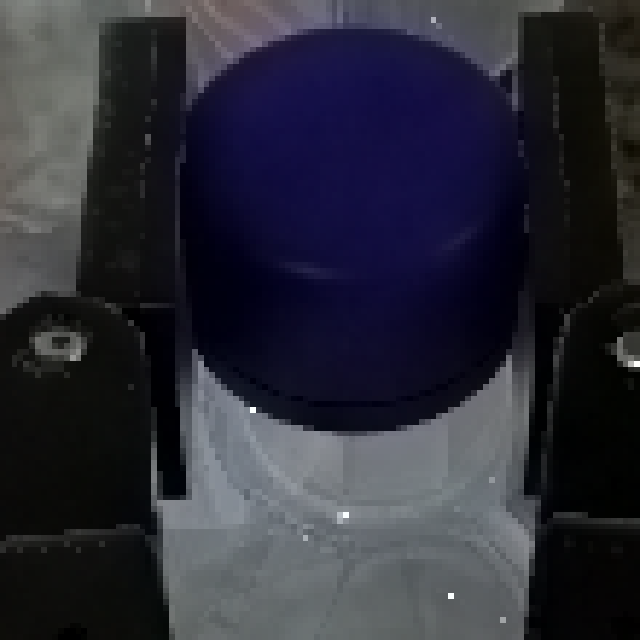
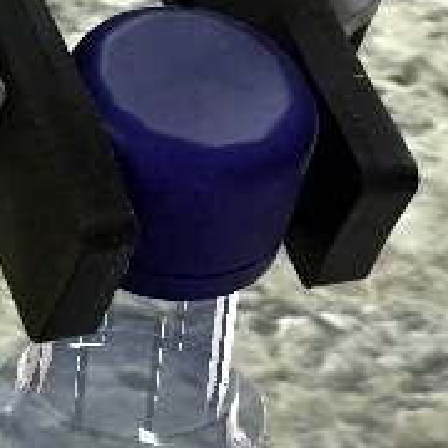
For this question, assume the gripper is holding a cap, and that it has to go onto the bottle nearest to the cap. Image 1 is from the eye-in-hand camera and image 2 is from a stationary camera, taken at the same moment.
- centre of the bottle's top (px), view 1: (375, 318)
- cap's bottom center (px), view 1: (355, 297)
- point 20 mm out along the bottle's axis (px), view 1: (375, 223)
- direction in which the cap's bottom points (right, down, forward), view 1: [0.01, 0.64, 0.77]
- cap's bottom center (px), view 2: (156, 211)
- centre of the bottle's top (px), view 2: (140, 263)
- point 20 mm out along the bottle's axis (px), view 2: (156, 109)
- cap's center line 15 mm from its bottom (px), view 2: (186, 116)
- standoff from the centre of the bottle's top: 6.2 mm
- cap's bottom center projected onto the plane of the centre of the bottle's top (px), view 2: (151, 258)
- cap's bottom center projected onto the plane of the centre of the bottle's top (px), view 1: (355, 324)
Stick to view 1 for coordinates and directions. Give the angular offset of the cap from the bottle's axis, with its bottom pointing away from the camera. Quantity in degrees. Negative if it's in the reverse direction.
-16
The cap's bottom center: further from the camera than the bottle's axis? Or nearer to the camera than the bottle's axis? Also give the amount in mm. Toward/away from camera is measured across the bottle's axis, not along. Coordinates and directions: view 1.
nearer, 0.6 mm
